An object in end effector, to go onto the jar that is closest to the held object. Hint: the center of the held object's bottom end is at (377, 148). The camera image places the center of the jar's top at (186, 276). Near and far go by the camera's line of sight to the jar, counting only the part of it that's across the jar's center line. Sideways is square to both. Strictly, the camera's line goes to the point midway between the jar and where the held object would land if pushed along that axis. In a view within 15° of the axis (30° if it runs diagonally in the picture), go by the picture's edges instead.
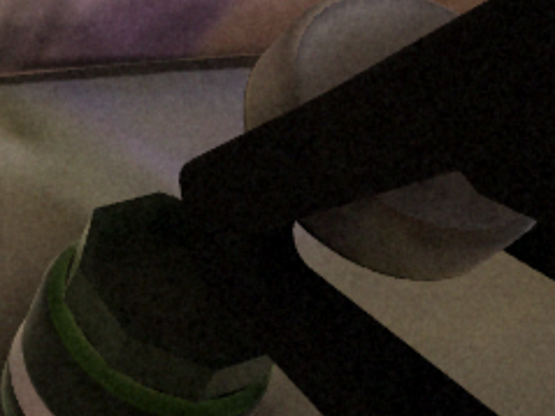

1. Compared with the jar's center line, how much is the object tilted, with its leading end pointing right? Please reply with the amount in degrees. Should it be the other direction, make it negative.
-8
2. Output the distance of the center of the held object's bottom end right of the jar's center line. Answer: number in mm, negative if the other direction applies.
10.4
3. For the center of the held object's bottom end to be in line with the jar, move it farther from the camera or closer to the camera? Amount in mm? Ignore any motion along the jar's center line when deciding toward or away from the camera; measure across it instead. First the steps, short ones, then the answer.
Leading end at (377, 148), jar at (186, 276)
Gap along the axis ≈ 21.0 mm
Pushed straight on, it lands at (299, 267)
Its miss has a component of 65.2 px farther from the camera
Scale that way ≈ 5.64 px/mm
Offset = 65.2 / 5.64 = 11.6 mm
Final answer: closer, 11.6 mm
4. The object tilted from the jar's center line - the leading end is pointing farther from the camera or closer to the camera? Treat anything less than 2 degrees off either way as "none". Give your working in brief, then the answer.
Leading end at (377, 148)
10 mm back along its center line: (425, 102)
If it were straight, that would be at (419, 84)
The difference has a component of 10.6 px closer to the camera
At about 5.23 px/mm, that's 10.6 / 5.23 = 2.0 mm
Its tail end leans asin(2.0 / 10) = 12° that way, so its leading end points farther from the camera
Final answer: farther
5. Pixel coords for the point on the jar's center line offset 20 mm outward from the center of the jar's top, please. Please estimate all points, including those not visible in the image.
(252, 160)
